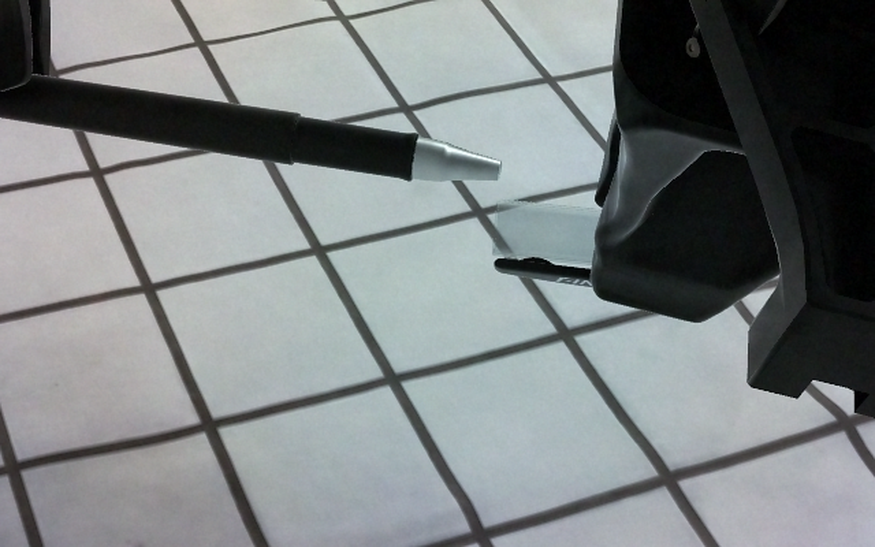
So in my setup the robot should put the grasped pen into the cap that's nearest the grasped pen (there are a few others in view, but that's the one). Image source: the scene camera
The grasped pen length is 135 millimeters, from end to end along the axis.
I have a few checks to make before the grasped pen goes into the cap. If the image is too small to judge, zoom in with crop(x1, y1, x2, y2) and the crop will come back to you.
crop(320, 40, 570, 290)
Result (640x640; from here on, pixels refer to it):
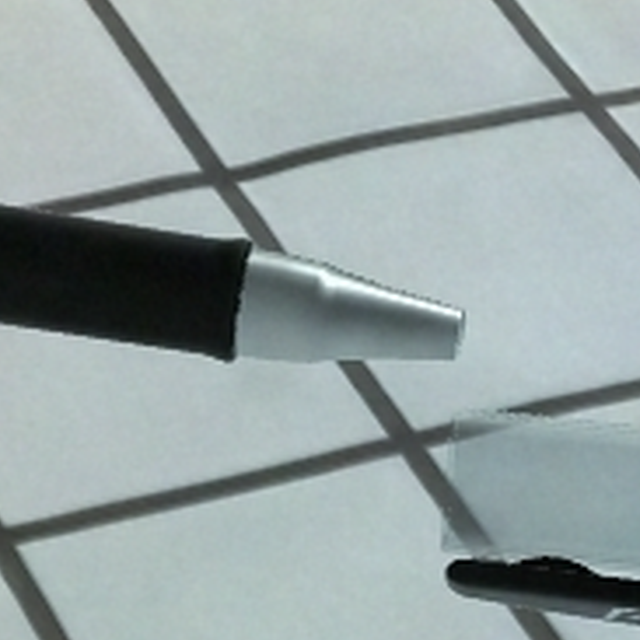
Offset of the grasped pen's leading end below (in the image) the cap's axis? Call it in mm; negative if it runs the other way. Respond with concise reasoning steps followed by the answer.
Leading end at (463, 335), cap at (448, 480)
Gap along the axis ≈ 0.4 mm
Pushed straight in, it lands at (469, 336)
Its miss has a component of 145.3 px up in the image
Scale that way ≈ 14.77 px/mm
Offset = 145.3 / 14.77 = 9.8 mm
Answer: -9.8
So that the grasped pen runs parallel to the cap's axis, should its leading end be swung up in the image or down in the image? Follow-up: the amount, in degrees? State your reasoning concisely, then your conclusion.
Leading end at (463, 335)
20 mm back along its center line: (176, 291)
If it were straight, that would be at (174, 308)
The difference has a component of 17.0 px up in the image
At about 14.53 px/mm, that's 17.0 / 14.53 = 1.2 mm
Its tail end leans asin(1.2 / 20) = 3° that way, so its leading end points down in the image
Answer: 3° up
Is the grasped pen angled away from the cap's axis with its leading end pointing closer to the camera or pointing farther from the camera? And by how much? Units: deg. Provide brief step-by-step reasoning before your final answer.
Leading end at (463, 335)
20 mm back along its center line: (176, 291)
If it were straight, that would be at (174, 308)
The difference has a component of 0.3 px closer to the camera
At about 1.69 px/mm, that's 0.3 / 1.69 = 0.2 mm
Its tail end leans asin(0.2 / 20) = 1° that way, so its leading end points farther from the camera
Answer: 1° farther
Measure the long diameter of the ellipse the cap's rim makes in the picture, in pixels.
135
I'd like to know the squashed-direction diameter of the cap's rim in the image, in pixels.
7
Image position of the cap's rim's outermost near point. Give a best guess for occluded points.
(445, 480)
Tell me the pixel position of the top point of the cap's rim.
(455, 412)
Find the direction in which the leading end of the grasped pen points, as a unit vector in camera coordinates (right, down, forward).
[0.99, 0.16, -0.07]
